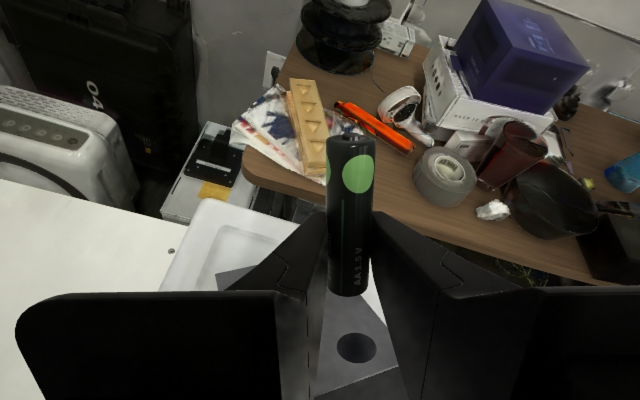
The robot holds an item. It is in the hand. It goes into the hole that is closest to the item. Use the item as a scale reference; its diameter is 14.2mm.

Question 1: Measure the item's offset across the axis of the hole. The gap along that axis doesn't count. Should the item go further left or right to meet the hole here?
right
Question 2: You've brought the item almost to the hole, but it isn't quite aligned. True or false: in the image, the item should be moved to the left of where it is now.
False
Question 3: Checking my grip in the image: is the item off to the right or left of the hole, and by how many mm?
Left, 4.1 mm
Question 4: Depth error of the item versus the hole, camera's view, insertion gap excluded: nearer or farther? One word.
nearer
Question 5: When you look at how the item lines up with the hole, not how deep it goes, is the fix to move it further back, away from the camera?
Yes
